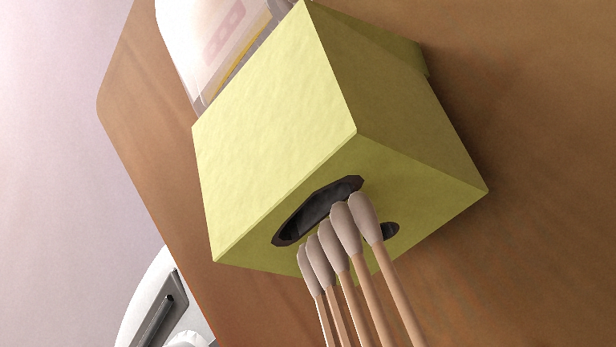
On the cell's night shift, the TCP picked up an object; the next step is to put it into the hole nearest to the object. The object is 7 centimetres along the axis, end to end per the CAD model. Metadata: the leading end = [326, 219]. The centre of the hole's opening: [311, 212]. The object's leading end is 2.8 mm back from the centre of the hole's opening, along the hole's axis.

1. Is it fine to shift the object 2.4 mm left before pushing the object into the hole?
Not yet. Tilt the object's tail end 12° away from the camera, pivoting on its leading end. Then make that move, and push it straight in.
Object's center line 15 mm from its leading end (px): [346, 277]
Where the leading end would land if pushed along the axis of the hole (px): [322, 207]
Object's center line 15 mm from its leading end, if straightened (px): [348, 286]
